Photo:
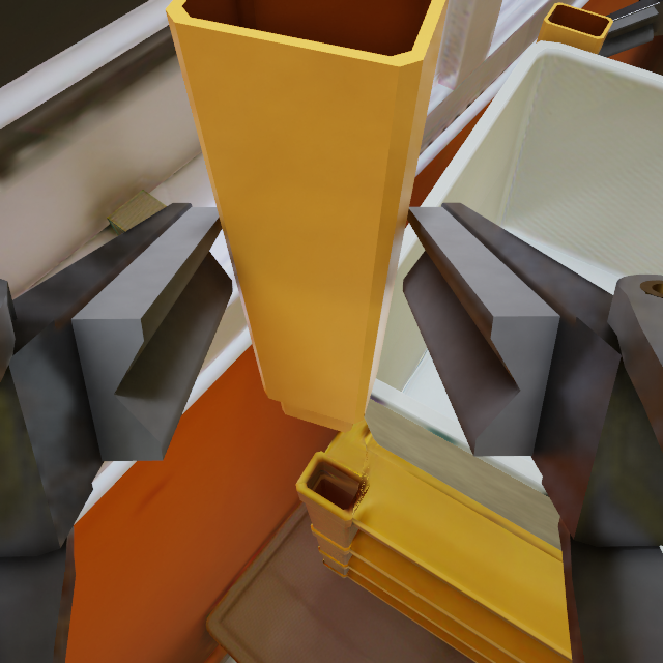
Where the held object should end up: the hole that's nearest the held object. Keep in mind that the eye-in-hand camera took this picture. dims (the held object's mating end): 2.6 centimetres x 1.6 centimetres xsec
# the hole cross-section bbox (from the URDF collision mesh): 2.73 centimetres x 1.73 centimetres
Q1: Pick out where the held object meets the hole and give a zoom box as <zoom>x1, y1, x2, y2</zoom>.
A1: <zoom>170, 180, 560, 570</zoom>
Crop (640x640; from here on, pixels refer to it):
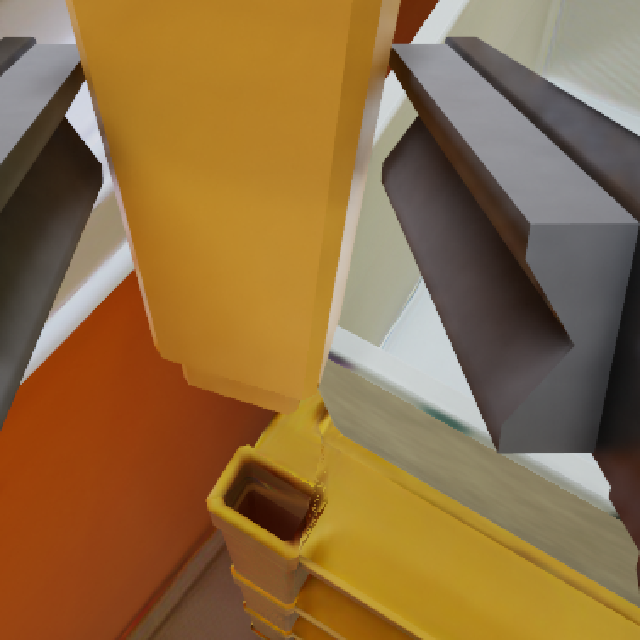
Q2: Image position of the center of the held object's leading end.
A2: [249, 366]
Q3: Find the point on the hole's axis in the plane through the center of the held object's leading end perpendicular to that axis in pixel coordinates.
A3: [260, 382]
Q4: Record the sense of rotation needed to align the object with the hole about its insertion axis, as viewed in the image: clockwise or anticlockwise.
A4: clockwise
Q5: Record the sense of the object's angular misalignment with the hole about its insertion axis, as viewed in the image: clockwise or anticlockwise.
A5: anticlockwise
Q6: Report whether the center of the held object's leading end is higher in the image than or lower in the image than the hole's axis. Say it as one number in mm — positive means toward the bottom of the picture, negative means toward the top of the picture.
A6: -4
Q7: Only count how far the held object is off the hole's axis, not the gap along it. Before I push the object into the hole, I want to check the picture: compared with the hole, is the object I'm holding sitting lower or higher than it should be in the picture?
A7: higher
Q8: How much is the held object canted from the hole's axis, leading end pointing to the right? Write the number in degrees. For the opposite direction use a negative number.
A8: -1
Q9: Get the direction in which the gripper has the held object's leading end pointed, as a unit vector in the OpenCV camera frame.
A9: [-0.01, 0.50, 0.87]
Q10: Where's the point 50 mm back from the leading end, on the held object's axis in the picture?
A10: [246, 256]
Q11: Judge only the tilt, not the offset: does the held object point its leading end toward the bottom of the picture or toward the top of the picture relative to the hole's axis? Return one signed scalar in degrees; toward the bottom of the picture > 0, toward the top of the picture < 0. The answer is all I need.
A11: +2
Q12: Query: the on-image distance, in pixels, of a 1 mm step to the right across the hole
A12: 2.9
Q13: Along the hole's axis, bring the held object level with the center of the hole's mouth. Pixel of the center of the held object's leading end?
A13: [259, 490]
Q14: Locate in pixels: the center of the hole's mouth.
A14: [267, 500]
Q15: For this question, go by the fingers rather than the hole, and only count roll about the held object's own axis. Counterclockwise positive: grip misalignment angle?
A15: -19°
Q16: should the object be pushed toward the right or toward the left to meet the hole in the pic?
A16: toward the right
